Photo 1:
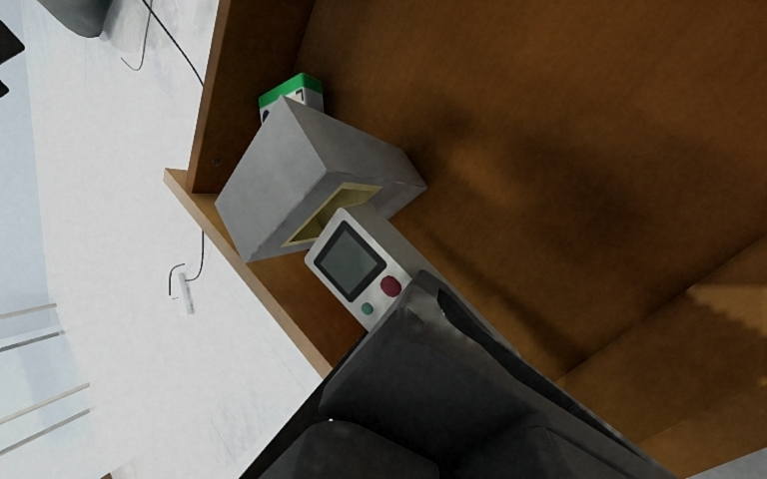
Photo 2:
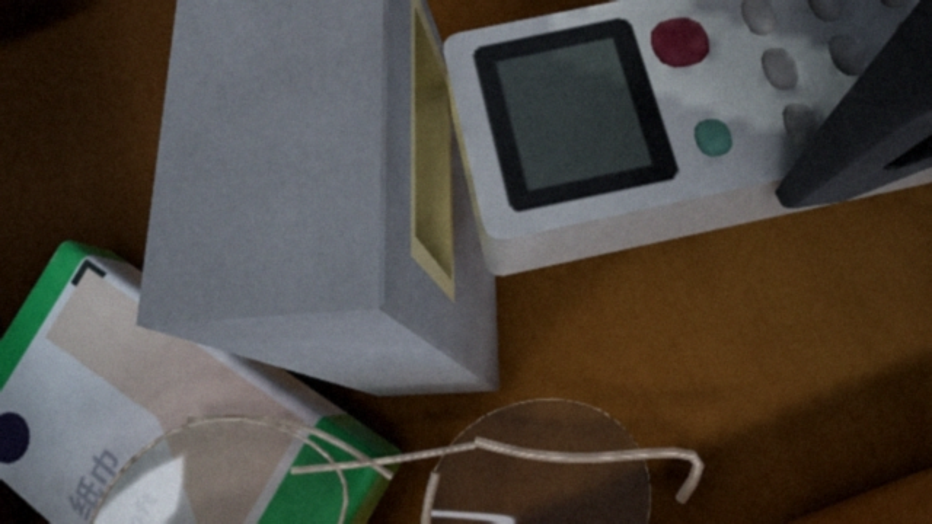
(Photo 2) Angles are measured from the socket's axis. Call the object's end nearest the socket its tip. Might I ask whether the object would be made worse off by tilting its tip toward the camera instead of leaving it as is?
Yes
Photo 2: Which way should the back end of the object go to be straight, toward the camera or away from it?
Toward the camera, by 12°.
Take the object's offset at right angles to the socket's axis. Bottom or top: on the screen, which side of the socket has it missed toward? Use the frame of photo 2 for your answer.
bottom
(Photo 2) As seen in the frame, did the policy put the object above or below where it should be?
Below
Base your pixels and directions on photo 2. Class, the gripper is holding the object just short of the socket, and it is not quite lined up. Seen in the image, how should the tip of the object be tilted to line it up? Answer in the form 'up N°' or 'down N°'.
up 5°
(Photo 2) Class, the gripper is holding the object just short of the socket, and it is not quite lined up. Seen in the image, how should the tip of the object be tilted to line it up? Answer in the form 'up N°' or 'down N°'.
up 5°
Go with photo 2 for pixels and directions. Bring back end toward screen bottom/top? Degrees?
Toward screen bottom, 5°
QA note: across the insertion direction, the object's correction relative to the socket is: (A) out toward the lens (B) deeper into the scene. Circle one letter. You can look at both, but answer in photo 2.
B
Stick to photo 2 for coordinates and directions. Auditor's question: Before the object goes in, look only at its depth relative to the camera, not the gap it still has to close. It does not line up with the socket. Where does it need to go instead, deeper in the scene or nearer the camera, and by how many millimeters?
Deeper in the scene, 1.2 mm
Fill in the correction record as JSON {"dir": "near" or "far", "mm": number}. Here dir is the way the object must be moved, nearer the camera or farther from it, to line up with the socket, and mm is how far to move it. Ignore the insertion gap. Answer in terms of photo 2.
{"dir": "far", "mm": 1.2}
